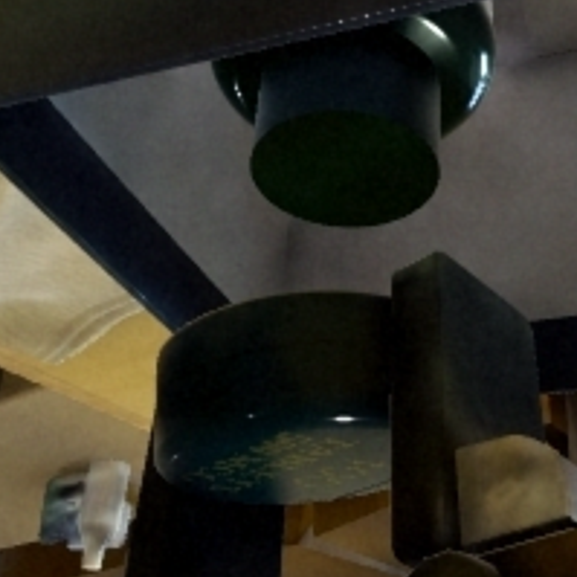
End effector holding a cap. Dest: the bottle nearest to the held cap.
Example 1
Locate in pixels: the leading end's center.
(305, 353)

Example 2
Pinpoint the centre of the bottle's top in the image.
(344, 174)

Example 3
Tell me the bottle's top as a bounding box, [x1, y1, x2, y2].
[249, 110, 439, 227]

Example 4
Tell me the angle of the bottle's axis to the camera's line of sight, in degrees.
52°

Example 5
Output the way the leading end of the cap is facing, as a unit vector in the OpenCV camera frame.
[-0.11, -0.86, 0.49]

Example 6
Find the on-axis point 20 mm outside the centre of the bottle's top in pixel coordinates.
(337, 279)

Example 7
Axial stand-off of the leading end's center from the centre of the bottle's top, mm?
35 mm

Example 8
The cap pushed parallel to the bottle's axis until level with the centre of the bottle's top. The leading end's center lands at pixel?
(322, 151)

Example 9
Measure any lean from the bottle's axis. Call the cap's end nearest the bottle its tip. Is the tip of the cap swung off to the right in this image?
No.

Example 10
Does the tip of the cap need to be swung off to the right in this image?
Yes.

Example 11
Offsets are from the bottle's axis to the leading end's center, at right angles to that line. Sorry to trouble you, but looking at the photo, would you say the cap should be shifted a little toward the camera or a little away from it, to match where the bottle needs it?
away

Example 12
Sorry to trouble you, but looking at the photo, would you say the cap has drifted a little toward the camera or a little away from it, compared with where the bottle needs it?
toward

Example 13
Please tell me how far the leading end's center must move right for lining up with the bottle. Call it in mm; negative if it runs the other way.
+4

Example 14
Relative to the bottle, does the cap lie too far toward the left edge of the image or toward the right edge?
It lies too far toward the left edge.

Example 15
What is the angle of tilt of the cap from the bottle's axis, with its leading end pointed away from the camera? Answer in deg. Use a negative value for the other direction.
-4
